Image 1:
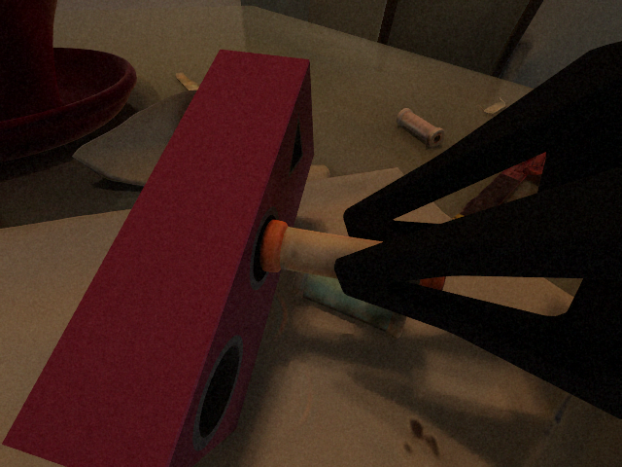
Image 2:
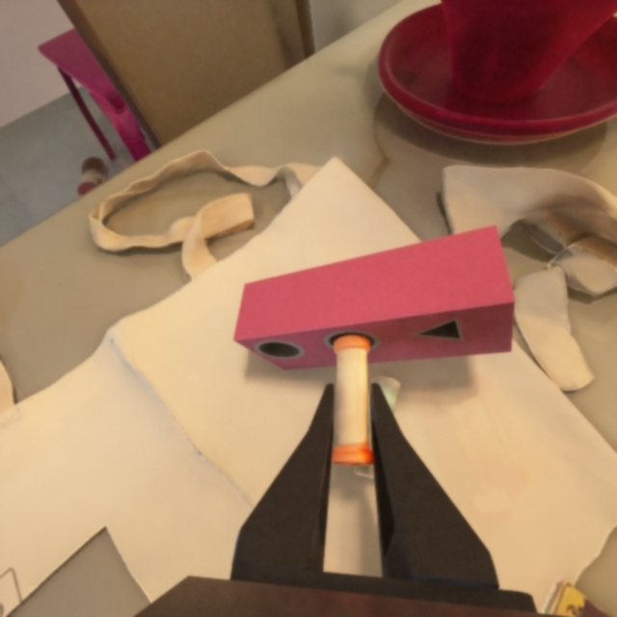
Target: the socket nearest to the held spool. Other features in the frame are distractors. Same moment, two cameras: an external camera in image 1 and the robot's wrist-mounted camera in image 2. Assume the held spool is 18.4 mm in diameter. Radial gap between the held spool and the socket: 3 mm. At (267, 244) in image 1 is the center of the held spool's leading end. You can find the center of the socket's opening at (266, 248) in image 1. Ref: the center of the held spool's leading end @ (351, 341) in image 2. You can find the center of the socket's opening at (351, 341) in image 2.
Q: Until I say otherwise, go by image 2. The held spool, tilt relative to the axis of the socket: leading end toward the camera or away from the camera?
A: away
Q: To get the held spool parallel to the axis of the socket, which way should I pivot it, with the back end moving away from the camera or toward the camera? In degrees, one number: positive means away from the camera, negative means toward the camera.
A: 2
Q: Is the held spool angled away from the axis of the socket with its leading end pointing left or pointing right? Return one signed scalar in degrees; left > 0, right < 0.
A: 2
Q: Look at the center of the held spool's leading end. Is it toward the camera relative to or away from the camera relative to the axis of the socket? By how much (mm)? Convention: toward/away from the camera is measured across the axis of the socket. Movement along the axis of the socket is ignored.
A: toward, 2.1 mm
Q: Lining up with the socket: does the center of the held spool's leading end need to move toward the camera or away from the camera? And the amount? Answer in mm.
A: away, 2.1 mm
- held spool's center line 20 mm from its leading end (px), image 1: (322, 253)
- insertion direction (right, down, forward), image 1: [-0.97, -0.19, 0.13]
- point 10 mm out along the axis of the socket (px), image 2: (351, 360)
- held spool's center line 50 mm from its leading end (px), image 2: (352, 444)
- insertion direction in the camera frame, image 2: [0.08, -0.88, 0.47]
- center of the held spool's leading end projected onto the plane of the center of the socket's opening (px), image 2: (351, 340)
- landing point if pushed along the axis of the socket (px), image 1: (265, 244)
